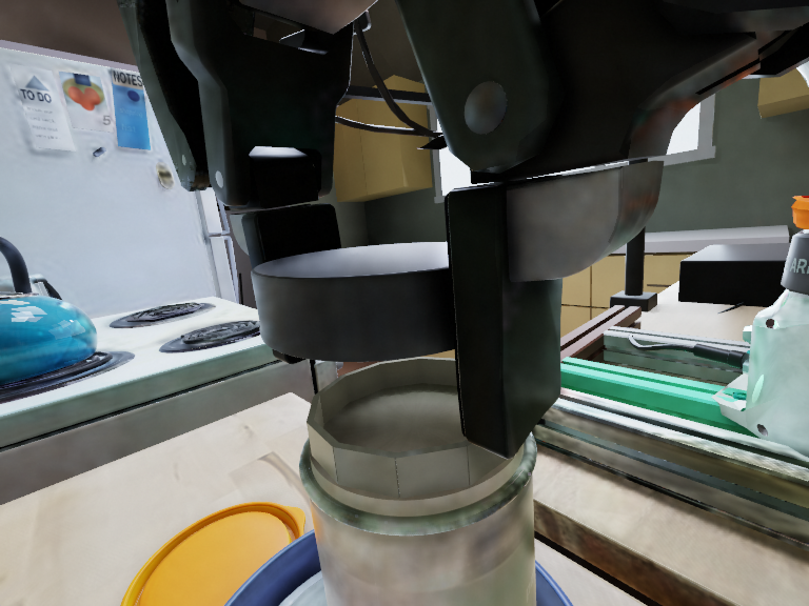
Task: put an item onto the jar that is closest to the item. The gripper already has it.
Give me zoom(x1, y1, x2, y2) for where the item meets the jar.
zoom(240, 70, 720, 550)
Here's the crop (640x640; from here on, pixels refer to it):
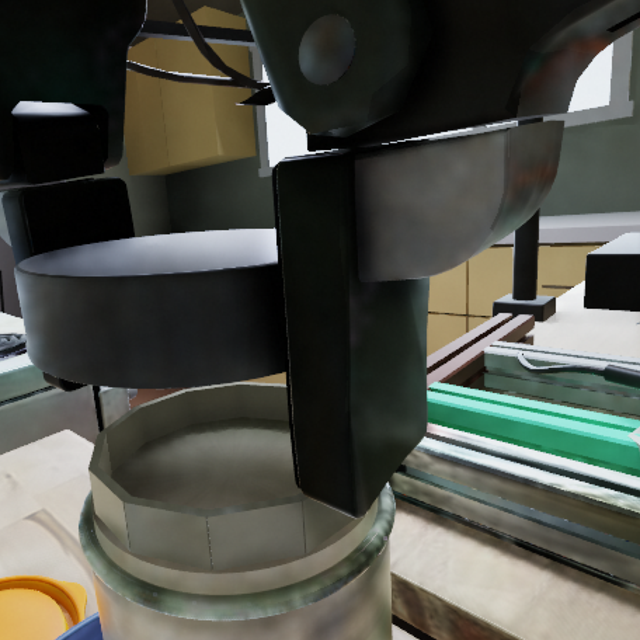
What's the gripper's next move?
Tilt the item's upper end 3° to the far side, pivoting on its bottom. Move the item 3.2 mm right and 2.0 mm to the near side. Then push it straight on.
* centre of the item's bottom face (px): (196,324)
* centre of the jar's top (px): (228,430)
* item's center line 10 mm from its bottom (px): (191,261)
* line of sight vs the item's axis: 74°
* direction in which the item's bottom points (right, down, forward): [0.07, 0.97, 0.24]
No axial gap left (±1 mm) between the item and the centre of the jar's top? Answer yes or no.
no
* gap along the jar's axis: 17.4 mm
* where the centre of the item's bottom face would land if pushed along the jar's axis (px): (208,426)
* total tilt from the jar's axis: 3°
